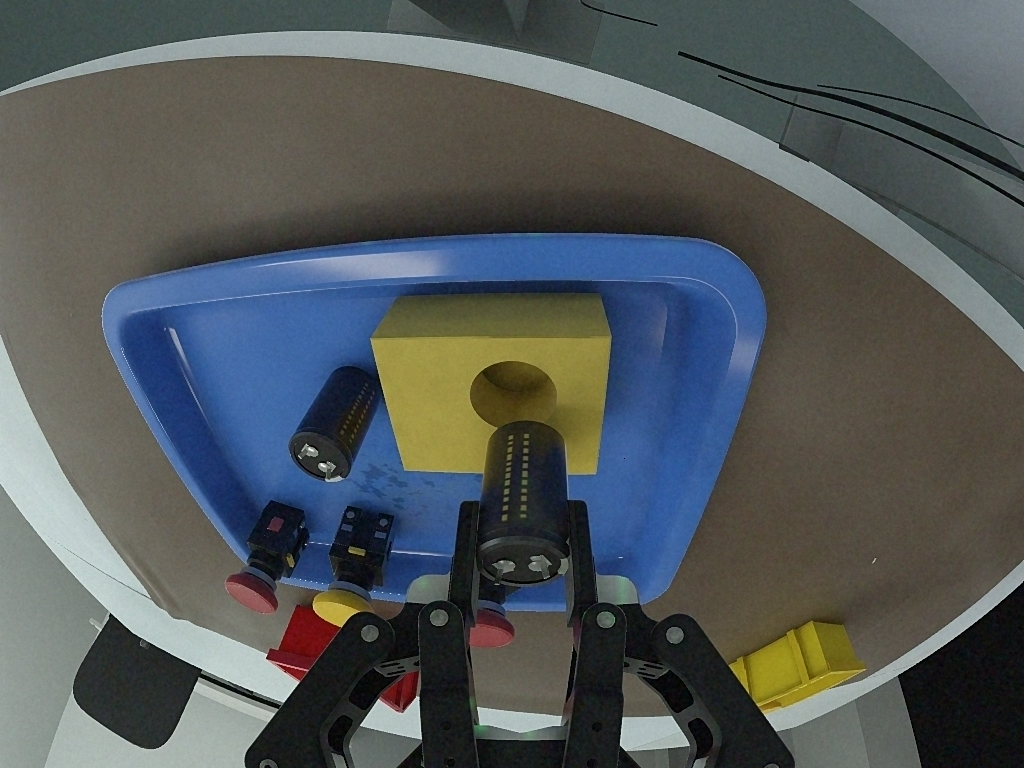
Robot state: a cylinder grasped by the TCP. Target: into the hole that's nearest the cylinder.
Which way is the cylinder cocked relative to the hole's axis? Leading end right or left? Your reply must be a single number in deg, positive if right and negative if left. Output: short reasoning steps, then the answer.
Leading end at [526, 448]
50 mm back along its center line: [522, 560]
If it were straight, that would be at [520, 559]
The difference has a component of 1.3 px right
At about 3.25 px/mm, that's 1.3 / 3.25 = 0.4 mm
Its rear end leans asin(0.4 / 50) = 0° that way
=> 0

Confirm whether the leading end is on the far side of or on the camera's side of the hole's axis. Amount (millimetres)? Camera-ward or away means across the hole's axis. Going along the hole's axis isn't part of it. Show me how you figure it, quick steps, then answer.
Leading end at [526, 448], hole at [513, 397]
Gap along the axis ≈ 12.3 mm
Pushed straight in, it lands at [527, 427]
Its miss has a component of 28.6 px away from the camera
Scale that way ≈ 1.94 px/mm
Offset = 28.6 / 1.94 = 14.7 mm
=> 14.7 mm to the far side

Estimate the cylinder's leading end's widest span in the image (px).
79

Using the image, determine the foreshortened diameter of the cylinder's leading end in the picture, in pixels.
56

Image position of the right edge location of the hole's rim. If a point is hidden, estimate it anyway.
[557, 400]

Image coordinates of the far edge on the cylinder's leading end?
[524, 474]

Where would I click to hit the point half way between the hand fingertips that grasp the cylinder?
[522, 514]

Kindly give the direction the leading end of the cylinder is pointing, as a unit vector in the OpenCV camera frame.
[0.05, -0.59, 0.81]

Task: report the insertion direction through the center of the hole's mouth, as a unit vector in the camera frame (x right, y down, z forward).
[0.06, -0.58, 0.81]

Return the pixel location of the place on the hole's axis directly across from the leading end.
[511, 418]
